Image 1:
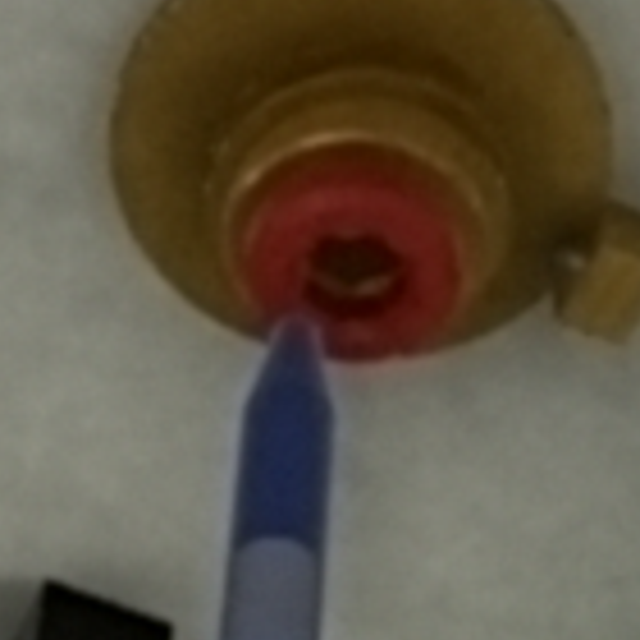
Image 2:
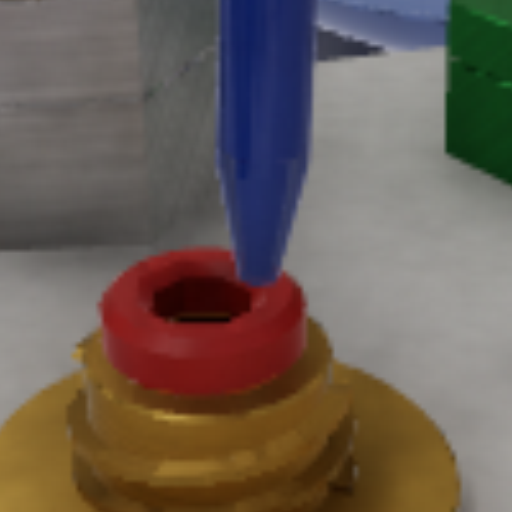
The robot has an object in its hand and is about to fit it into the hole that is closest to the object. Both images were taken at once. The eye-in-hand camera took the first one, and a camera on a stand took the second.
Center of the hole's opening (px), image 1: (351, 286)
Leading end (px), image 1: (296, 330)
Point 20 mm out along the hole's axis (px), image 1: (343, 437)
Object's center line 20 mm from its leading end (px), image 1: (282, 497)
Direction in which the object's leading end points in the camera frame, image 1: [0.07, -0.68, 0.73]
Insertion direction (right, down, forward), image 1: [0.06, -0.63, 0.77]
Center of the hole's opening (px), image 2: (200, 290)
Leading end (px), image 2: (258, 278)
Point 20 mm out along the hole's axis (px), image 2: (189, 80)
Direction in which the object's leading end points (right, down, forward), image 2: [0.04, 0.91, 0.41]
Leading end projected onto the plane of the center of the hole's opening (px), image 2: (259, 300)
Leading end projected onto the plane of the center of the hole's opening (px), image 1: (298, 314)
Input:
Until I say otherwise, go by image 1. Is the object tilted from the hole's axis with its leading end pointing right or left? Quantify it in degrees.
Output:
0°
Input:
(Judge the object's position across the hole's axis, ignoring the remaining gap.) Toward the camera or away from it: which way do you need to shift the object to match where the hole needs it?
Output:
Toward
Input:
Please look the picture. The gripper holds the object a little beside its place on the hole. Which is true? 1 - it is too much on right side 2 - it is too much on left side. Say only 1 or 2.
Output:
2
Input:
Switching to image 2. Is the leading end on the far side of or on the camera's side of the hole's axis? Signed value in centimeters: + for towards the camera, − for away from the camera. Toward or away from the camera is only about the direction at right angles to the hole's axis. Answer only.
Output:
0.20
